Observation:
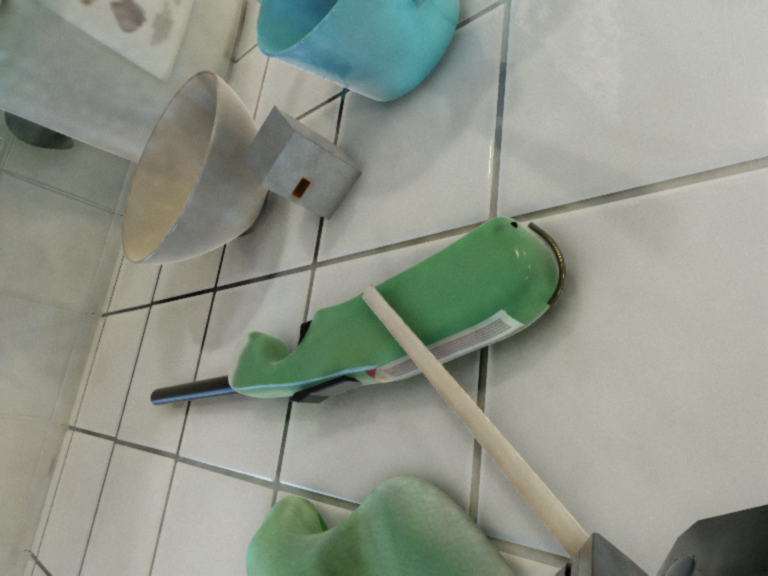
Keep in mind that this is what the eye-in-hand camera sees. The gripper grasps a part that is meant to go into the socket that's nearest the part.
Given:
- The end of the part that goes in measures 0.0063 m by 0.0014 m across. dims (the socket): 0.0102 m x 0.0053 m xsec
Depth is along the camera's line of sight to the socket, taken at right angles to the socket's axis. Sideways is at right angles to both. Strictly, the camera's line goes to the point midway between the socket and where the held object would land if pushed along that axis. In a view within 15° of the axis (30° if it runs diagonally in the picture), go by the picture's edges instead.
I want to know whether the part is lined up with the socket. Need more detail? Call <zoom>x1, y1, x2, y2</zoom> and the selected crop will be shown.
<zoom>240, 120, 470, 350</zoom>
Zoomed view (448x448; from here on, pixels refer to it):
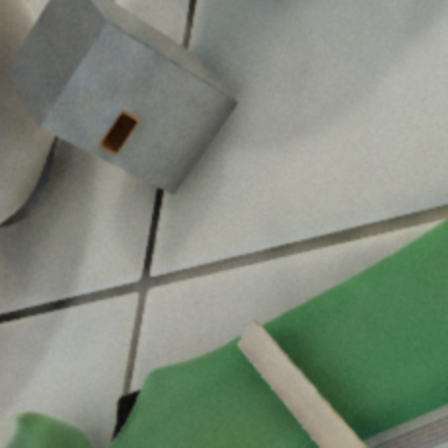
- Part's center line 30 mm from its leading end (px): (316, 416)
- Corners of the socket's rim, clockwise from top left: (122, 112), (138, 121), (116, 152), (100, 144)
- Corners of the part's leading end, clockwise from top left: (252, 319), (258, 321), (241, 346), (236, 344)
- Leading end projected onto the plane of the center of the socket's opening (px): (113, 137)
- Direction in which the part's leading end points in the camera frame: [-0.43, -0.48, 0.76]
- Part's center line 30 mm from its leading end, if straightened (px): (314, 431)
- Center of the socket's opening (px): (119, 132)
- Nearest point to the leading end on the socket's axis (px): (255, 327)

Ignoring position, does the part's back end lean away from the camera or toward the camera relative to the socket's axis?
Toward
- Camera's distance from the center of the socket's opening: 26.4 cm
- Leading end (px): (247, 333)
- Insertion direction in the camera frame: [-0.42, -0.58, 0.69]
